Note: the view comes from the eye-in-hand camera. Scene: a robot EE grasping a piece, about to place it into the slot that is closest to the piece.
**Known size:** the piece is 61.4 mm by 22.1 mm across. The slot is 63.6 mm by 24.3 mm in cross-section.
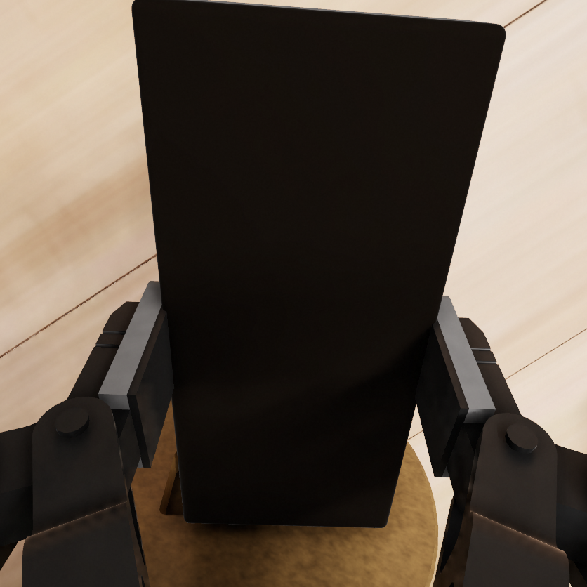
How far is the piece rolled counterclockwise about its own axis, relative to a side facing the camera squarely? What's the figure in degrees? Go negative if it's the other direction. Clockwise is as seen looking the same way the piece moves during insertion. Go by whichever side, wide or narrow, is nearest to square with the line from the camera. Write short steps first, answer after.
Across its leading end, its midline runs from x=190, y=492 to x=381, y=498
Square to the camera, that would run from x=191, y=489 to x=382, y=501
So it's rolled about 2° counterclockwise
Answer: +2
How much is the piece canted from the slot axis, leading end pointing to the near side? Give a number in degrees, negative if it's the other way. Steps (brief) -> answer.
If it were straight, the piece would be seen about 35° from end-on
It's seen about 35° from end-on
Its tail end leans 35 - 35 = 0°
Answer: 0
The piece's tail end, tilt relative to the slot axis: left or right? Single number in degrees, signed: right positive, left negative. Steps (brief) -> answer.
Leading end at x=287, y=495
50 mm back along its center line: x=295, y=376
If it were straight, that would be at x=301, y=378
The difference has a component of 6.2 px left
At about 3.74 px/mm, that's 6.2 / 3.74 = 1.7 mm
Its tail end leans asin(1.7 / 50) = 2° that way, so its leading end points right
Answer: -2
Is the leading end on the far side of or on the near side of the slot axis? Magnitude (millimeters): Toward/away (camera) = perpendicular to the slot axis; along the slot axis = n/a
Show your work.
Leading end at x=287, y=495, slot at x=263, y=485
Gap along the axis ≈ 4.8 mm
Pushed straight in, it lands at x=285, y=504
Its miss has a component of 17.6 px to the near side
Scale that way ≈ 2.75 px/mm
Offset = 17.6 / 2.75 = 6.4 mm
Answer: near side, 6.4 mm
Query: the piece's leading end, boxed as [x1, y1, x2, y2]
[183, 463, 387, 530]
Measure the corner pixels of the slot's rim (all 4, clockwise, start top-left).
x=175, y=449, x=353, y=459, x=360, y=524, x=157, y=514
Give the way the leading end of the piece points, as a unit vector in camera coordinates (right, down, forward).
[-0.07, 0.86, 0.50]
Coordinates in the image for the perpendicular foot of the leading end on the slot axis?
x=263, y=475
